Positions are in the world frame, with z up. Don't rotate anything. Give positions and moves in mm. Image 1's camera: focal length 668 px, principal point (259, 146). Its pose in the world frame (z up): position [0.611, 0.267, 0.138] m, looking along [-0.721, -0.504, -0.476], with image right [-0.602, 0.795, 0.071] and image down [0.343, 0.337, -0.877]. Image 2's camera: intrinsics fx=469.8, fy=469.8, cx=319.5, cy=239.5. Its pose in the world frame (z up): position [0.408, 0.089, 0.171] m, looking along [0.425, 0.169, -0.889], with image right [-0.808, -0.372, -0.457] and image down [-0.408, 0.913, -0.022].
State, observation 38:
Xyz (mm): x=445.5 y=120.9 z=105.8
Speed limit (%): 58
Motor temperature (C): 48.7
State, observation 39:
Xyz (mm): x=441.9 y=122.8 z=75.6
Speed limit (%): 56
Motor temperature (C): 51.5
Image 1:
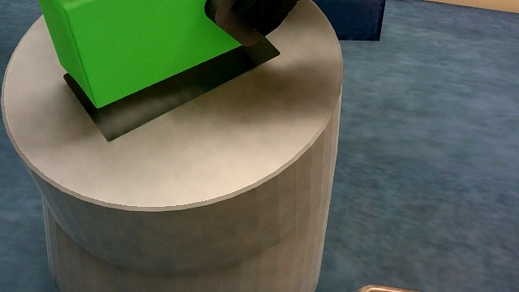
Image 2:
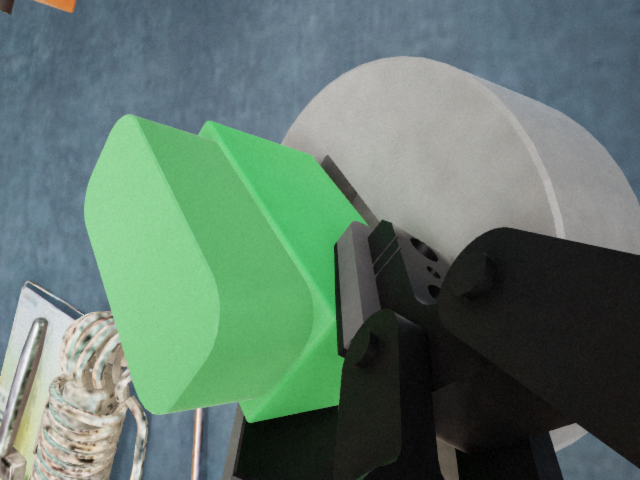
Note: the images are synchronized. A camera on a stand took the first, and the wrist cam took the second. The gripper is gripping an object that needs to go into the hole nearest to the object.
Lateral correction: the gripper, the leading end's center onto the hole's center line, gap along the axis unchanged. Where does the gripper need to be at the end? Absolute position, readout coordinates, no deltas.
x=441.1 y=125.0 z=75.6
